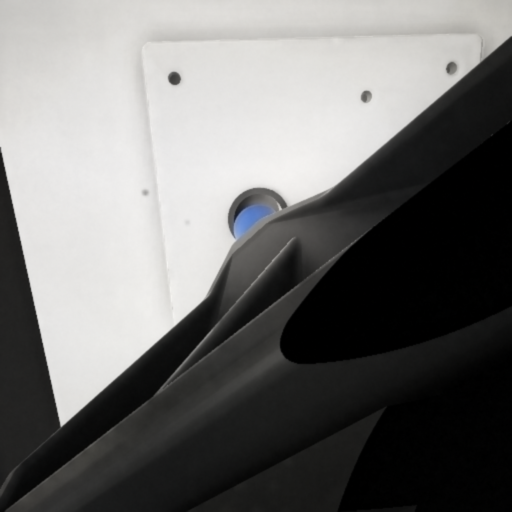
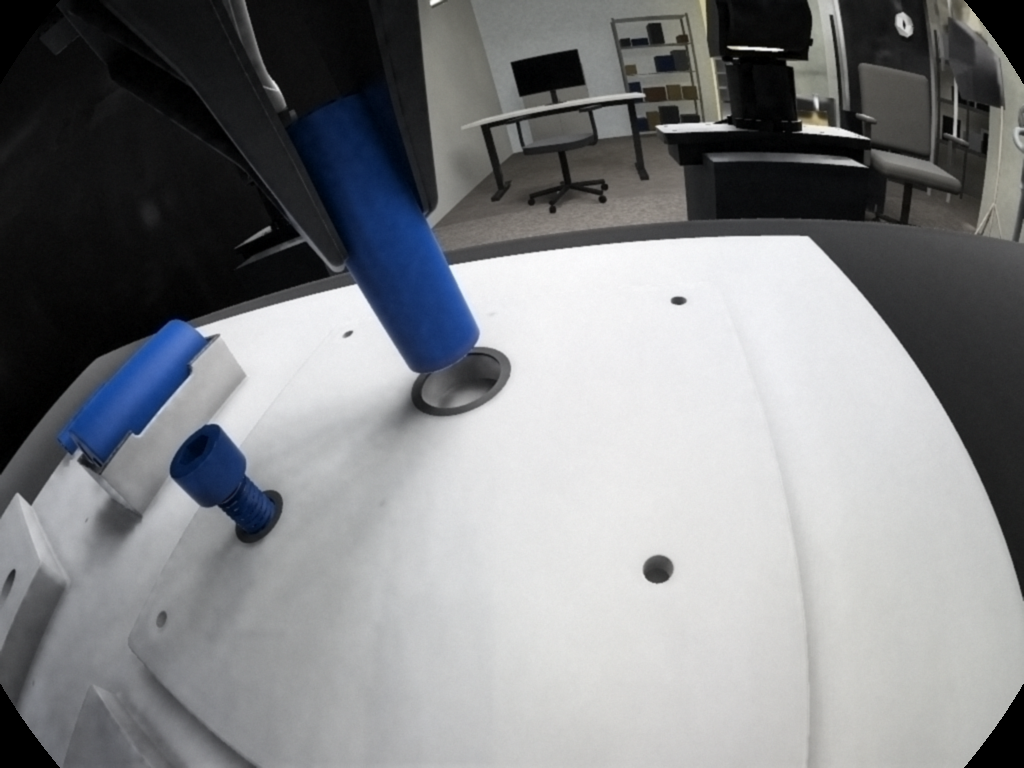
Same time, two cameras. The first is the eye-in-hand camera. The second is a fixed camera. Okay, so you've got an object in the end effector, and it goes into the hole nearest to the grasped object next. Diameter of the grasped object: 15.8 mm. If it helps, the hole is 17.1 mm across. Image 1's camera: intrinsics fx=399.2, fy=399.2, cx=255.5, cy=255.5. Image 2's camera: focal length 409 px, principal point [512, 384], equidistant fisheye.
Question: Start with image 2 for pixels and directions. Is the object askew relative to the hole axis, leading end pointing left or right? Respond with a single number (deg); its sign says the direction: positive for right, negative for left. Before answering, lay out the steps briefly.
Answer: Leading end at [443, 347]
30 mm back along its center line: [369, 212]
If it were straight, that would be at [387, 204]
The difference has a component of 19.2 px left
At about 6.01 px/mm, that's 19.2 / 6.01 = 3.2 mm
Its rear end leans asin(3.2 / 30) = 6° that way, so its leading end points right
=> 6
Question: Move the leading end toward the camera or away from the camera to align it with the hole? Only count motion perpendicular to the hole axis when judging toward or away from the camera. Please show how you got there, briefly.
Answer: Image 2: leading end at [443, 347], hole at [459, 378]
Image 1: leading end at [257, 227], hole at [259, 219]
Let g be the gap along the axis, d the offset away from image 2's camera, and s the offset to the right in image 2
s ≈ -0.6 mm
In image 2 it looks 6.8 mm out along the axis: 0.82 g + 0.57 d = 6.8
In image 1 it looks -2.2 mm across the axis (right is positive): -1.0 d + 0.08 s = -2.2
Solving: g = 6.8 mm, d = 2.2 mm
=> toward
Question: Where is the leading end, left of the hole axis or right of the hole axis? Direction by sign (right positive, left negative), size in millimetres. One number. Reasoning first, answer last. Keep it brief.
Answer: Leading end at [443, 347], hole at [459, 378]
Gap along the axis ≈ 6.8 mm
Pushed straight in, it lands at [454, 374]
Its miss has a component of 3.0 px left
Scale that way ≈ 4.89 px/mm
Offset = 3.0 / 4.89 = 0.6 mm
=> -0.6
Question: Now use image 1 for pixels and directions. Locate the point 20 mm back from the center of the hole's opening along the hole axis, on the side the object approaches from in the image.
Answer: [268, 230]
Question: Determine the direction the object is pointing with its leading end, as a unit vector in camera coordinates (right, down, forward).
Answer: [-0.17, -0.35, 0.92]
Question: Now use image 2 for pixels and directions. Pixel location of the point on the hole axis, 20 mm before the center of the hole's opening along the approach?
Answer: [425, 292]
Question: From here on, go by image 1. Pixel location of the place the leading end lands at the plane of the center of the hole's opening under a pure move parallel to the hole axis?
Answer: [255, 224]
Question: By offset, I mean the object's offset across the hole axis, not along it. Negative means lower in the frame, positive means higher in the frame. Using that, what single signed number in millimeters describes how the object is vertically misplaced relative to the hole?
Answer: -1.7 mm
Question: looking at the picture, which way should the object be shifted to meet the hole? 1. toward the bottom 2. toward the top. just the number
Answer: 2
